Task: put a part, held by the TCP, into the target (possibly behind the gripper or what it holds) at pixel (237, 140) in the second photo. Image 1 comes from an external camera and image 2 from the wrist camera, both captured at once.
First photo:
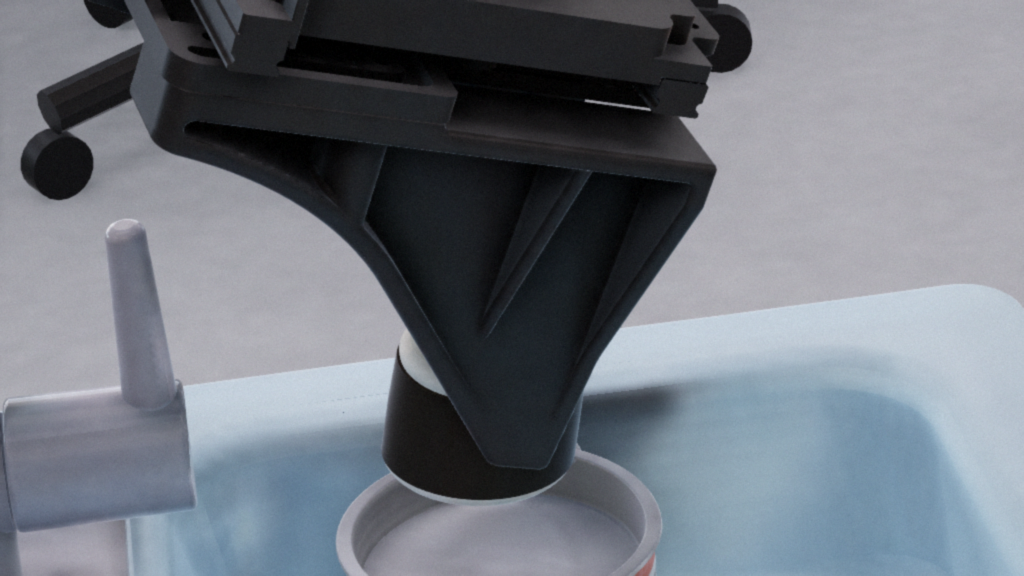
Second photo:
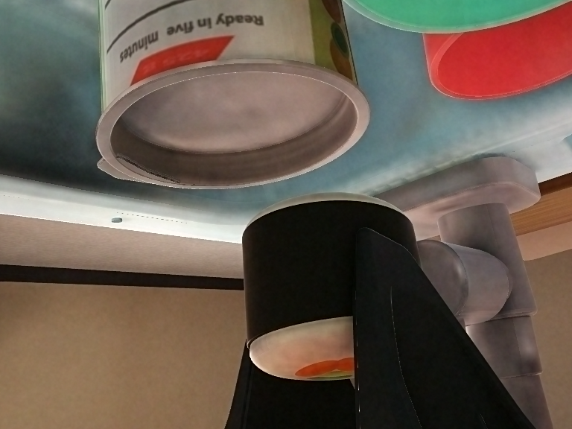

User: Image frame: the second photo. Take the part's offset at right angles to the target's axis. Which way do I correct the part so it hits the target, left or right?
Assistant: left

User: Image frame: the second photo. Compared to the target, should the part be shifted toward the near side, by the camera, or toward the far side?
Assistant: Toward the far side, 7.9 mm.

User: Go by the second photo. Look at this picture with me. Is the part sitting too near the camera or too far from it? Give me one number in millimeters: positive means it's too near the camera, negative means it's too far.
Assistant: +7.9 mm

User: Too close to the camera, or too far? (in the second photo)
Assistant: Too close.

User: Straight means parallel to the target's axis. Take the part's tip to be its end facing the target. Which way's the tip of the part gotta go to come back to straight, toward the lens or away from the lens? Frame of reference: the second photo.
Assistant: Toward

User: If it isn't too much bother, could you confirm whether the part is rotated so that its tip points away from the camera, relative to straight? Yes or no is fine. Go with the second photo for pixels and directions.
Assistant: Yes

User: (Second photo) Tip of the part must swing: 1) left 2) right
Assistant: 1
